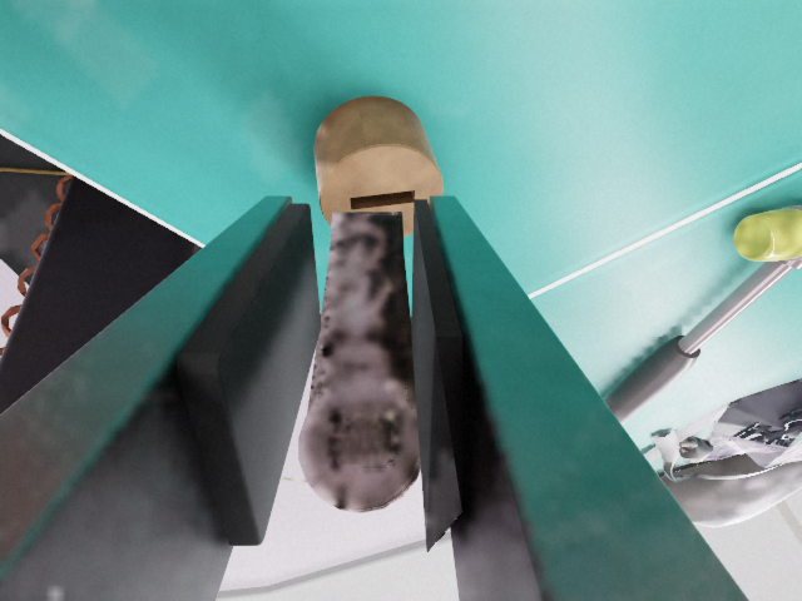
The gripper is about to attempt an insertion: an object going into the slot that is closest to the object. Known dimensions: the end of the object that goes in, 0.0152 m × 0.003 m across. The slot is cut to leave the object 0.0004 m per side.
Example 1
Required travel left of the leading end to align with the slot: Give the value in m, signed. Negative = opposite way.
-0.0041
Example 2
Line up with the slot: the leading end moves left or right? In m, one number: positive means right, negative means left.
0.0041
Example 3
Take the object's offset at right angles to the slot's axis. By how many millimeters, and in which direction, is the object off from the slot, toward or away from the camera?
9.7 mm toward the camera
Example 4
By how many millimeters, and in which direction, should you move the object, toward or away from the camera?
9.7 mm away from the camera
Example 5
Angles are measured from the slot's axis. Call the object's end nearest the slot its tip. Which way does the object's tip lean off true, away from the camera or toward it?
Toward
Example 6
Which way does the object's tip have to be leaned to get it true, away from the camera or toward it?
Away
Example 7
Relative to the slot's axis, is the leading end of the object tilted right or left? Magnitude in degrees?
10° right
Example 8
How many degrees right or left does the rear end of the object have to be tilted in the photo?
10° right.
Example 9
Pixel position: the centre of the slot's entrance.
[382, 200]
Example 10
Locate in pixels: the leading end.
[367, 215]
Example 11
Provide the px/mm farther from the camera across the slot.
3.1
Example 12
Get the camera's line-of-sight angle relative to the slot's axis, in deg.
42
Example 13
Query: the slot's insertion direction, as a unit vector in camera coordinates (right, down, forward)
[-0.18, -0.80, 0.57]
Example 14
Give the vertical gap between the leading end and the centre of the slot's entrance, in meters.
0.0146
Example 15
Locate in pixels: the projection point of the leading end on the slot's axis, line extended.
[393, 242]
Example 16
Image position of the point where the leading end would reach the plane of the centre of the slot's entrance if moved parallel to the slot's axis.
[359, 172]
